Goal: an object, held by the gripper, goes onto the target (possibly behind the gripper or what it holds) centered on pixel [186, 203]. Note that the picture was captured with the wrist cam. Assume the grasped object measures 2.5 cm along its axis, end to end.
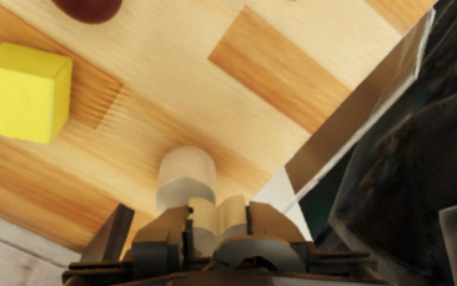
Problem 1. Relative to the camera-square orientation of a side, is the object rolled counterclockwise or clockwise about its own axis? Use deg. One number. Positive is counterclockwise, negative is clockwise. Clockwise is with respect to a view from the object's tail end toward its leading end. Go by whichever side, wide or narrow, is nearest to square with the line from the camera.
2

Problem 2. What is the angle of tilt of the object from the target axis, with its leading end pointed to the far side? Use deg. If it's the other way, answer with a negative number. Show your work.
If it were straight, the object would be seen about 38° from end-on
It's seen about 29° from end-on
Its tail end leans 38 - 29 = 9° to the near side, so its leading end points to the far side
So: 9

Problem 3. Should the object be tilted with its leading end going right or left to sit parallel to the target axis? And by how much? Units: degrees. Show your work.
Leading end at [218, 220]
10 mm back along its center line: [218, 232]
If it were straight, that would be at [219, 235]
The difference has a component of 0.4 px left
At about 2.37 px/mm, that's 0.4 / 2.37 = 0.2 mm
Its tail end leans asin(0.2 / 10) = 1° that way, so its leading end points right
So: 1 deg left
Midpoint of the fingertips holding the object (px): [218, 226]
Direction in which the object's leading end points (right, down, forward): [-0.03, -0.42, 0.91]
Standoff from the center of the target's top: 13.7 mm
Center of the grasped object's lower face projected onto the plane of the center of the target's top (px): [217, 202]
